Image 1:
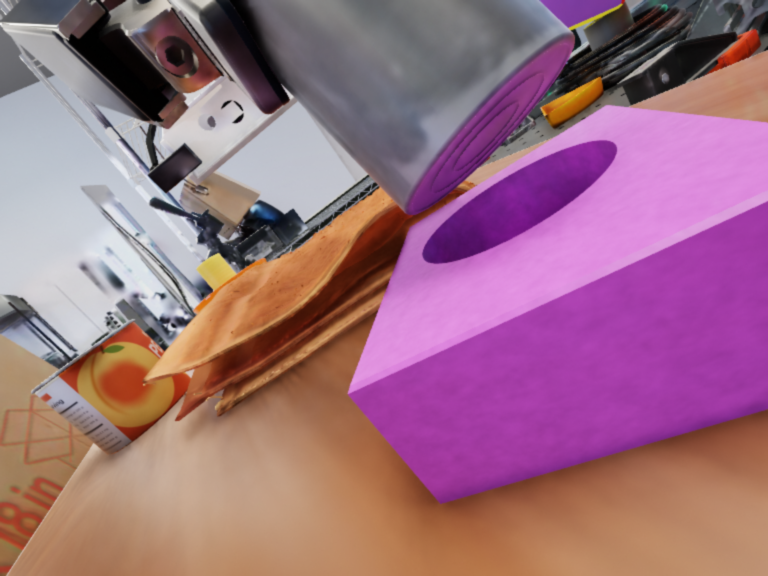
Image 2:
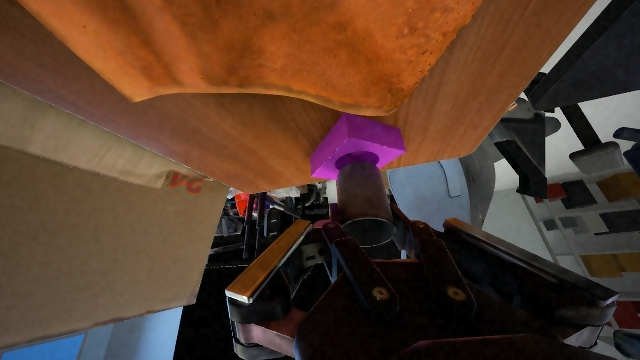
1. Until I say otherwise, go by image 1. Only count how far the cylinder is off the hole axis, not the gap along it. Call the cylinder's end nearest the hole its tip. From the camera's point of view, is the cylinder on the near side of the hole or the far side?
The near side.
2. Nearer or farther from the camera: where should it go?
farther
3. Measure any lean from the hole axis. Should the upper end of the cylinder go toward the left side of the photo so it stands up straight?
No
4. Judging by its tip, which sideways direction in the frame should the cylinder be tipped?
Left
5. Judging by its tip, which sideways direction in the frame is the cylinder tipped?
Right
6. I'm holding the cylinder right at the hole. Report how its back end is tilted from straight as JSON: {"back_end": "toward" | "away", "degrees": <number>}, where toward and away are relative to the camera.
{"back_end": "away", "degrees": 17.5}
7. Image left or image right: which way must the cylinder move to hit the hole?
Image left
